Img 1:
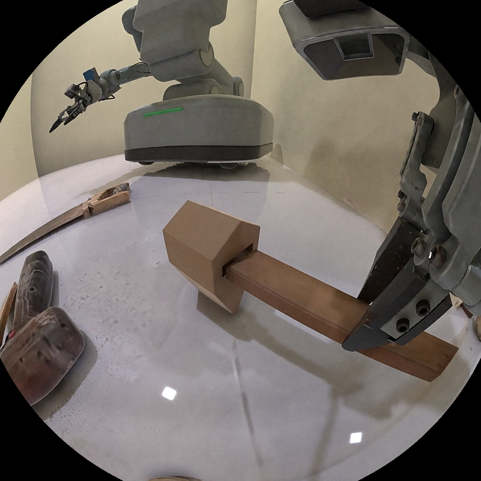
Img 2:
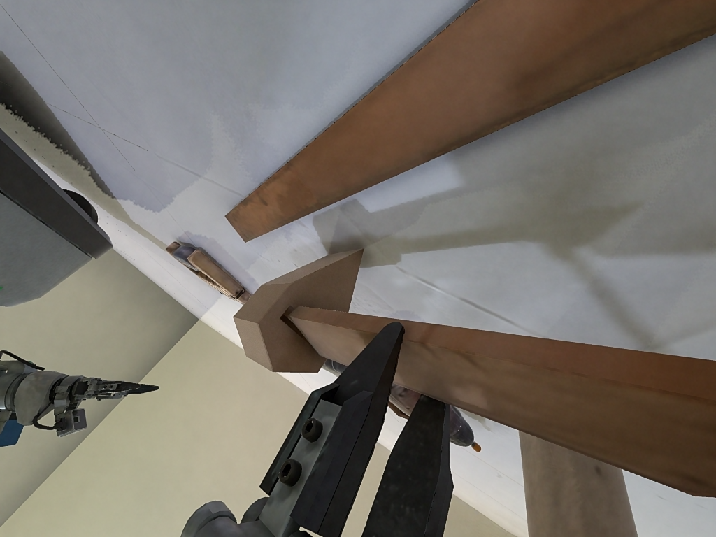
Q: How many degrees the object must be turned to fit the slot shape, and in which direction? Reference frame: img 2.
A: 9° counterclockwise
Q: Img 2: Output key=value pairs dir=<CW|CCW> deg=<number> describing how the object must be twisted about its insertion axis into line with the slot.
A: dir=CCW deg=9
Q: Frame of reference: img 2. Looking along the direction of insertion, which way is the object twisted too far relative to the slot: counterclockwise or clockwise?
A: clockwise
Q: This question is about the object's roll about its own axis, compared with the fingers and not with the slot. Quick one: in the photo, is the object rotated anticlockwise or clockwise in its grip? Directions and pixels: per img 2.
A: It's rotated clockwise in its grip.
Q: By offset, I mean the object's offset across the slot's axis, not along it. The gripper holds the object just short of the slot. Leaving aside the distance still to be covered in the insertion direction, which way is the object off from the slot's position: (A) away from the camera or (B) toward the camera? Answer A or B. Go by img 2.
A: A
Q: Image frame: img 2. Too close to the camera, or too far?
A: Too far.
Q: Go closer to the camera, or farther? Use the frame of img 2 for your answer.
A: Closer.
